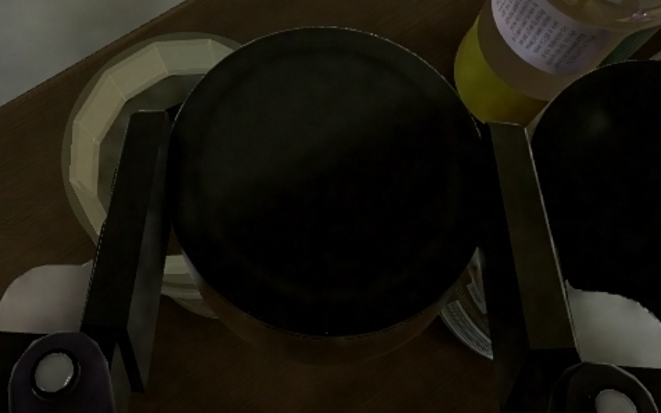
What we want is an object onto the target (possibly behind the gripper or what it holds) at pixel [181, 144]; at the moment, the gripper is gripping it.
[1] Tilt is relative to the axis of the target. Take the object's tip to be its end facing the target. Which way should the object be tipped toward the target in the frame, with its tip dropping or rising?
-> rising
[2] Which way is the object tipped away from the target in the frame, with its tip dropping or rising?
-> dropping
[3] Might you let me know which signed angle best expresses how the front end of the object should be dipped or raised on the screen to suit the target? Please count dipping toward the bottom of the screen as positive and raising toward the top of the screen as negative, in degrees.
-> -10°
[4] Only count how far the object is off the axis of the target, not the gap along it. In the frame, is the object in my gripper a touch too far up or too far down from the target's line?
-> down
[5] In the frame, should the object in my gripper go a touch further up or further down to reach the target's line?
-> up
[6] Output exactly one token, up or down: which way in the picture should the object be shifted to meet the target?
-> up
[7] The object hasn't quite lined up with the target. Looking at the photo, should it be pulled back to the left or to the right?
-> It should be pulled back to the left.
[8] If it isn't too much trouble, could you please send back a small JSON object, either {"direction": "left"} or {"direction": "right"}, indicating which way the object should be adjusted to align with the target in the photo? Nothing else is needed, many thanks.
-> {"direction": "left"}
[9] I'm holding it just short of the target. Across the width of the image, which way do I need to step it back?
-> To the left.
